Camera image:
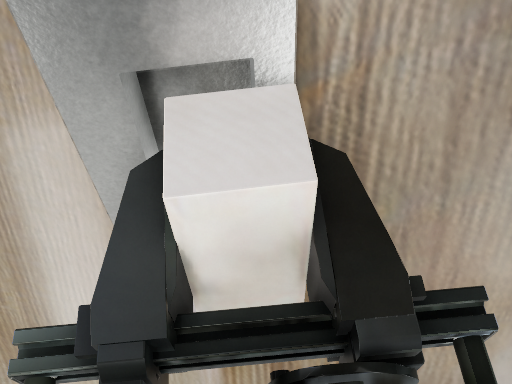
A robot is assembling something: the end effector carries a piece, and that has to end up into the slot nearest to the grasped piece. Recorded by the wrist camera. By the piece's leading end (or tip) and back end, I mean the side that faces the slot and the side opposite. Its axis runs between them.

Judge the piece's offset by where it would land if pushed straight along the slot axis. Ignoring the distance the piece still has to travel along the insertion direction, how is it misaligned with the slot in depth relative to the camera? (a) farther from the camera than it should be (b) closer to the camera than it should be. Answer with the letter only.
a
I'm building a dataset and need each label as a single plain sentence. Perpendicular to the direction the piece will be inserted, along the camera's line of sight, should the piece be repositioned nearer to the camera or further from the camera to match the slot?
It should be repositioned nearer to the camera.
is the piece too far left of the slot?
no
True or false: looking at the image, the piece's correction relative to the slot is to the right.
False
